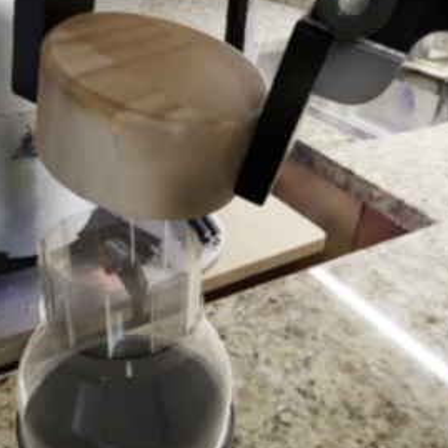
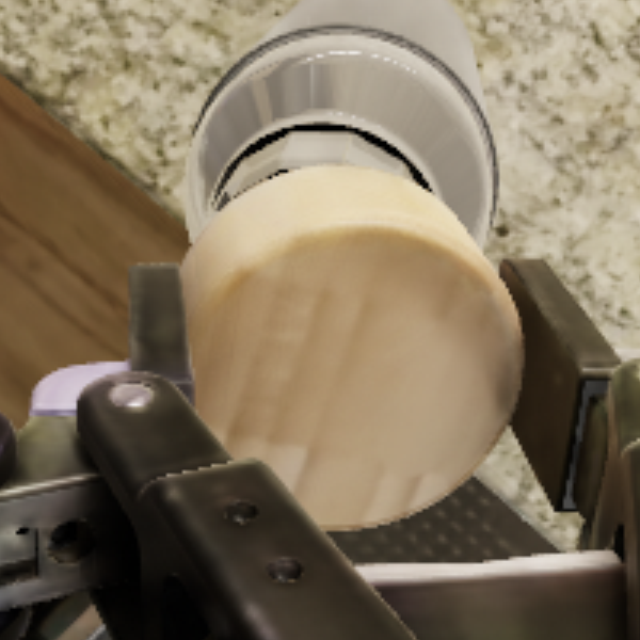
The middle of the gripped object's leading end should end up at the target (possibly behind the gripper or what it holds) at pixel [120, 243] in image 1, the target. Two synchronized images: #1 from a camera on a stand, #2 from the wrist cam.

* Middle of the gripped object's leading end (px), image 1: (141, 153)
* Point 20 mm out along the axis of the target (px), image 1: (118, 174)
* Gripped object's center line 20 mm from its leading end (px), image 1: (160, 74)
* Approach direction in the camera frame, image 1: [-0.03, 0.81, 0.58]
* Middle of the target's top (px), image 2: (312, 274)
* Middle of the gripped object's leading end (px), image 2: (329, 316)
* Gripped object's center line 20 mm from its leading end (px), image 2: (352, 378)
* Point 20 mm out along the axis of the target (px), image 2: (299, 315)
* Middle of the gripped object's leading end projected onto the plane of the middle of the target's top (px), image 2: (342, 263)
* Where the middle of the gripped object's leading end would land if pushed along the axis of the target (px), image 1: (142, 243)
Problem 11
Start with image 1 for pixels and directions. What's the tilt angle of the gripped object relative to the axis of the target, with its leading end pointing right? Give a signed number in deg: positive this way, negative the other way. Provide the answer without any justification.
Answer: -11
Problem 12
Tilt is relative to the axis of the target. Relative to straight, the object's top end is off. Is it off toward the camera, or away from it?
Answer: toward
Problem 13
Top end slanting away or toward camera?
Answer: toward
